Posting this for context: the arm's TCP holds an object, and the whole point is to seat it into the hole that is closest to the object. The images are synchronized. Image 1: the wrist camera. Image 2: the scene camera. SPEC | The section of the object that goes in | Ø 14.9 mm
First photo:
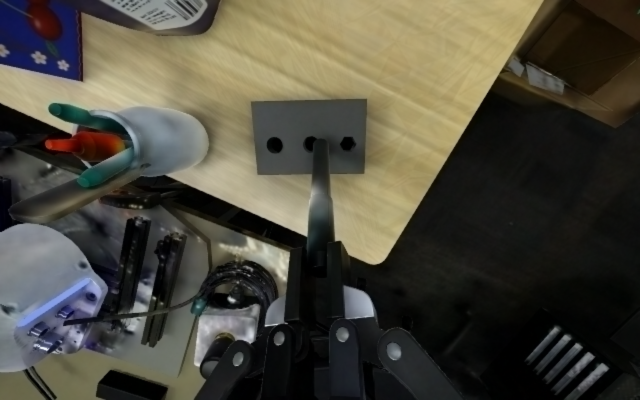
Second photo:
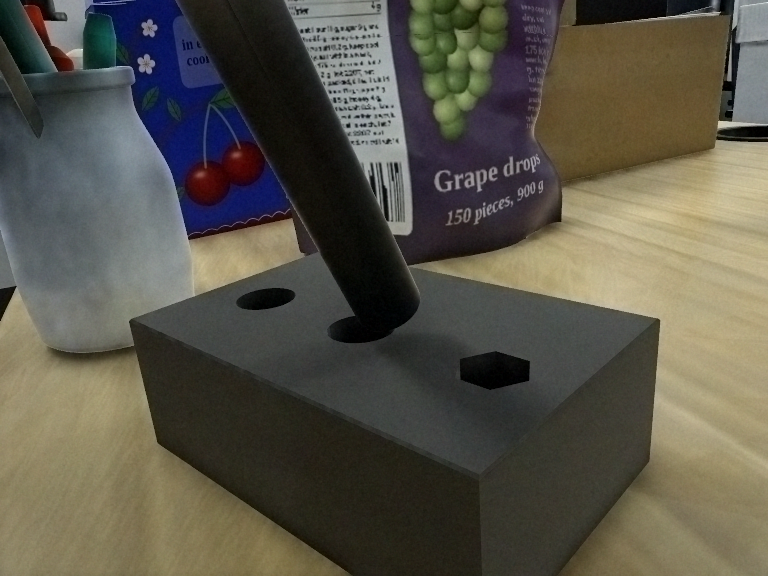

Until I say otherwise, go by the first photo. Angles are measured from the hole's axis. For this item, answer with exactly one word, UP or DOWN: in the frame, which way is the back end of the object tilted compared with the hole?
DOWN

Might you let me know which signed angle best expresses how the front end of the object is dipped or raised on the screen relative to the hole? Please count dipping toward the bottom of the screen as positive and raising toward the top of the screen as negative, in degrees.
-26.6°

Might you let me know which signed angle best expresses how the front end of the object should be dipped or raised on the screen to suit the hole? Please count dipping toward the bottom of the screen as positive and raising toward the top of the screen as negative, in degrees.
+26.6°

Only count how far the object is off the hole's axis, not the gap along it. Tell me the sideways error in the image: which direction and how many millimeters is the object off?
Right, 9.9 mm

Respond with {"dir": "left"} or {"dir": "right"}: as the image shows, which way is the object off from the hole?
{"dir": "right"}

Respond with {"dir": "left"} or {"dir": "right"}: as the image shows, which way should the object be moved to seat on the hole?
{"dir": "left"}

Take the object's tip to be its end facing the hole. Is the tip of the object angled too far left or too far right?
Too far left

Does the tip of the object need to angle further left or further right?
Further right
